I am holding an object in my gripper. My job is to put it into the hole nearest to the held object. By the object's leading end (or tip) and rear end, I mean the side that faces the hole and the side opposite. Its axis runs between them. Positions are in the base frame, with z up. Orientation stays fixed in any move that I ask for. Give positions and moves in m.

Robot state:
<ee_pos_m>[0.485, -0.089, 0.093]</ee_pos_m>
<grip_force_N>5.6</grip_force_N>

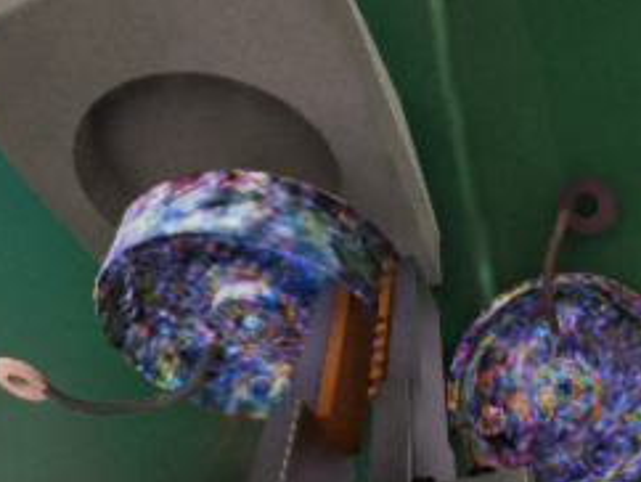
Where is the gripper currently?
[0.485, -0.089, 0.093]
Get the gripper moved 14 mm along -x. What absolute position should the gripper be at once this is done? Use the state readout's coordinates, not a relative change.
[0.471, -0.089, 0.093]
